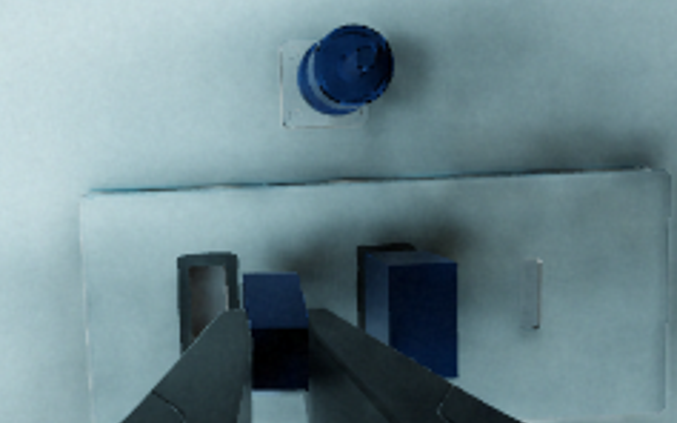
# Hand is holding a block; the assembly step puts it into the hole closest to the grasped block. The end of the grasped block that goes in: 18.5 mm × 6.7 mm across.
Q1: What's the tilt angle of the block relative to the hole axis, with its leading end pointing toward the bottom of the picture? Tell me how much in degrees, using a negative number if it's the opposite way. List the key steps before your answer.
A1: Leading end at (264, 319)
20 mm back along its center line: (276, 348)
If it were straight, that would be at (278, 349)
The difference has a component of 0.2 px toward the top of the picture
At about 6.14 px/mm, that's 0.2 / 6.14 = 0.0 mm
Its rear end leans asin(0.0 / 20) = 0° that way
Answer: 0

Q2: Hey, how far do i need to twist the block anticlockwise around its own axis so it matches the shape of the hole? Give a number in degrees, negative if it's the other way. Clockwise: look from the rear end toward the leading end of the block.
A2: 2

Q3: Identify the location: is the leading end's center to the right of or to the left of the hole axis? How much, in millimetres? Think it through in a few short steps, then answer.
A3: Leading end at (264, 319), hole at (209, 313)
Gap along the axis ≈ 6.6 mm
Pushed straight in, it lands at (261, 312)
Its miss has a component of 51.2 px to the right
Scale that way ≈ 5.02 px/mm
Offset = 51.2 / 5.02 = 10.2 mm
Answer: 10.2 mm right

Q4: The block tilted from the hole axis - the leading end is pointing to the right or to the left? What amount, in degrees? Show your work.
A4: Leading end at (264, 319)
20 mm back along its center line: (276, 348)
If it were straight, that would be at (278, 349)
The difference has a component of 1.9 px to the left
At about 6.27 px/mm, that's 1.9 / 6.27 = 0.3 mm
Its rear end leans asin(0.3 / 20) = 1° that way, so its leading end points to the right
Answer: 1 degree right

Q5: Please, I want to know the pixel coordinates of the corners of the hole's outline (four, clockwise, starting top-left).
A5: (188, 266), (226, 264), (230, 360), (193, 362)

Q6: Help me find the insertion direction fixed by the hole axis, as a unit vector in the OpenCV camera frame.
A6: [-0.01, -0.10, 0.99]

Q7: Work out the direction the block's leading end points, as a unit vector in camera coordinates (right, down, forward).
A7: [0.01, -0.10, 1.00]

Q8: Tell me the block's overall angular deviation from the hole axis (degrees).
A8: 1
